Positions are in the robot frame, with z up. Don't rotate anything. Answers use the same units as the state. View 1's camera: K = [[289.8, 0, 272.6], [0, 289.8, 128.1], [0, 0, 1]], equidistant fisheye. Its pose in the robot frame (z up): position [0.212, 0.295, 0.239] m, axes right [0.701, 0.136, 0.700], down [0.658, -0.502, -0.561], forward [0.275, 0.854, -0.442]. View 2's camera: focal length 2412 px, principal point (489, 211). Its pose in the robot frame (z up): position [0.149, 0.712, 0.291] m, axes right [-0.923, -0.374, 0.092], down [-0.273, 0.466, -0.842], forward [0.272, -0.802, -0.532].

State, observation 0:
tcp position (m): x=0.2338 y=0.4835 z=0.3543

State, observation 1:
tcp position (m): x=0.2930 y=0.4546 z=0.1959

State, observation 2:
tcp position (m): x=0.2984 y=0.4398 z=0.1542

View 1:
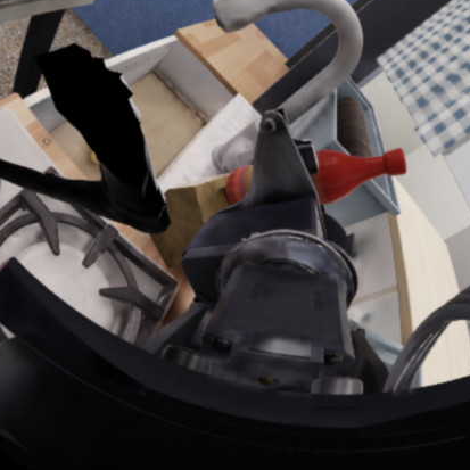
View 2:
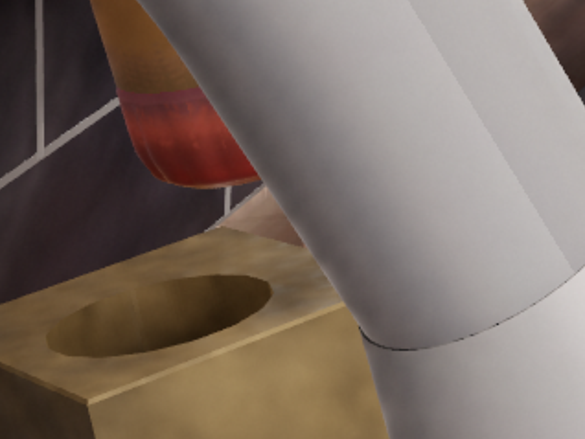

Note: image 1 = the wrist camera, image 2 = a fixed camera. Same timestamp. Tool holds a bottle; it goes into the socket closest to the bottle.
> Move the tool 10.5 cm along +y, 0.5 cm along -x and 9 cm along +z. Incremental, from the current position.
x=-0.0050 y=0.1050 z=0.0900
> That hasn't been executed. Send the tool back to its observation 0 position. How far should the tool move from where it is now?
x=-0.0646 y=0.0437 z=0.2001
